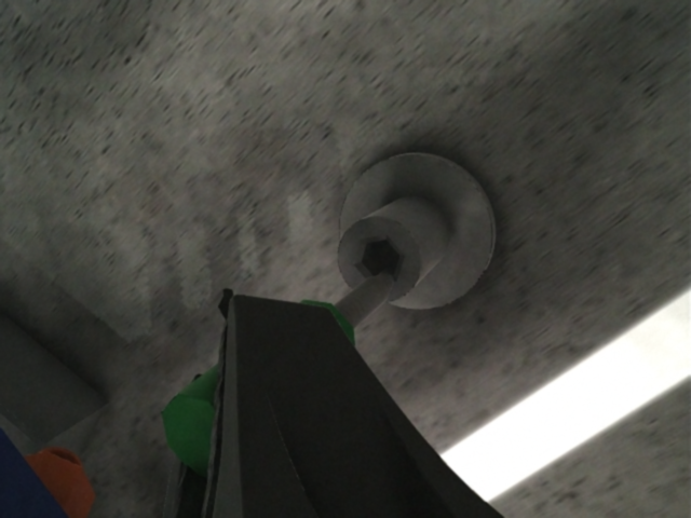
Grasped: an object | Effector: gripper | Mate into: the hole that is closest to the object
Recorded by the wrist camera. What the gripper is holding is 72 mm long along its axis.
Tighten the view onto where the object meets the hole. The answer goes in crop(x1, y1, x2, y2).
crop(310, 210, 450, 350)
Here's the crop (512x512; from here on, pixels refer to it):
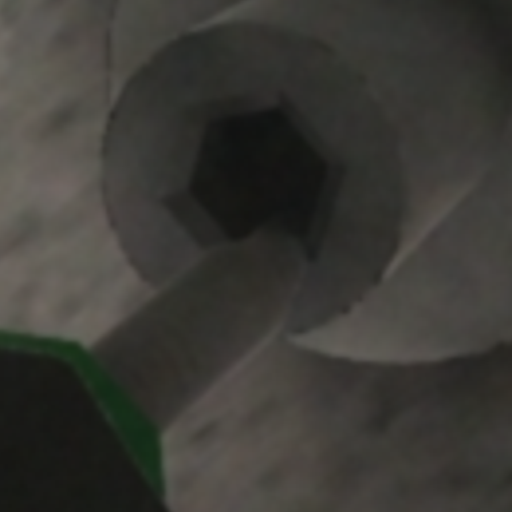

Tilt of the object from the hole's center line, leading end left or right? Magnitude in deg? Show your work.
Leading end at (287, 252)
20 mm back along its center line: (144, 375)
If it were straight, that would be at (193, 335)
The difference has a component of 52.0 px left
At about 15.78 px/mm, that's 52.0 / 15.78 = 3.3 mm
Its rear end leans asin(3.3 / 20) = 9° that way, so its leading end points right
=> Right, 9 deg

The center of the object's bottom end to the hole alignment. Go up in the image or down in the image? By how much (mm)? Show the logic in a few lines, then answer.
Leading end at (287, 252), hole at (251, 182)
Gap along the axis ≈ 4.2 mm
Pushed straight in, it lands at (304, 237)
Its miss has a component of 50.6 px down in the image
Scale that way ≈ 14.35 px/mm
Offset = 50.6 / 14.35 = 3.5 mm
=> Up, 3.5 mm

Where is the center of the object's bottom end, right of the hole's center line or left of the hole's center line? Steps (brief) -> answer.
Leading end at (287, 252), hole at (251, 182)
Gap along the axis ≈ 4.2 mm
Pushed straight in, it lands at (304, 237)
Its miss has a component of 53.5 px right
Scale that way ≈ 14.15 px/mm
Offset = 53.5 / 14.15 = 3.8 mm
=> Right

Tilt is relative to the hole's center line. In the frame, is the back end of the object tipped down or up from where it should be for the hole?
down

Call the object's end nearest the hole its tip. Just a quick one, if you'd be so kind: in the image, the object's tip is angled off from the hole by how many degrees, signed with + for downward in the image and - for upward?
-9°

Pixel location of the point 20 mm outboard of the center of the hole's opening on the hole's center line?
(156, 255)

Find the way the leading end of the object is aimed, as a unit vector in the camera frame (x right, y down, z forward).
[0.48, -0.35, 0.80]

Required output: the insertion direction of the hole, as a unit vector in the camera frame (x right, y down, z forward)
[0.33, -0.22, 0.92]
